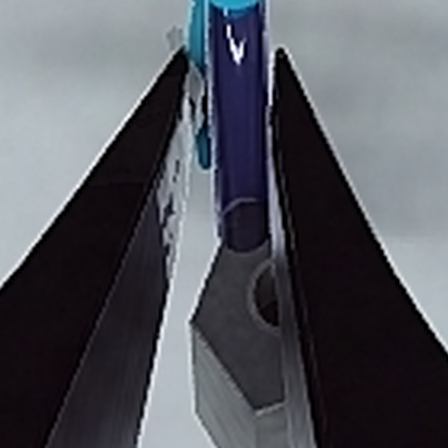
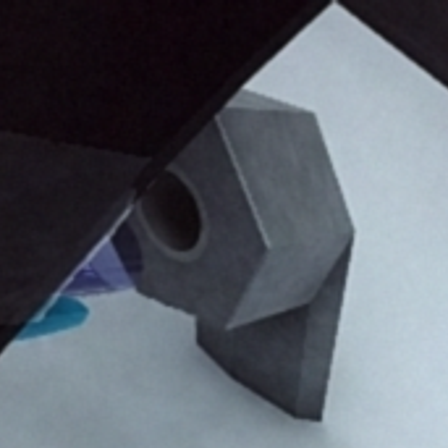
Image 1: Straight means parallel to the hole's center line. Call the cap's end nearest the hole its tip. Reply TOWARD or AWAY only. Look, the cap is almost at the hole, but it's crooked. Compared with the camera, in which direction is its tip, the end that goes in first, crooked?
AWAY
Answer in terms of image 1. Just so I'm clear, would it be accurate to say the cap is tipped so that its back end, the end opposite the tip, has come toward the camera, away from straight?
Yes
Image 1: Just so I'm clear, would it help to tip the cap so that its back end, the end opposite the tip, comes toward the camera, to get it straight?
No
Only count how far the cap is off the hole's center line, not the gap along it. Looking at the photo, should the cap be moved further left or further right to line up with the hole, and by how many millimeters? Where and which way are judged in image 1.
Further right, 8 mm
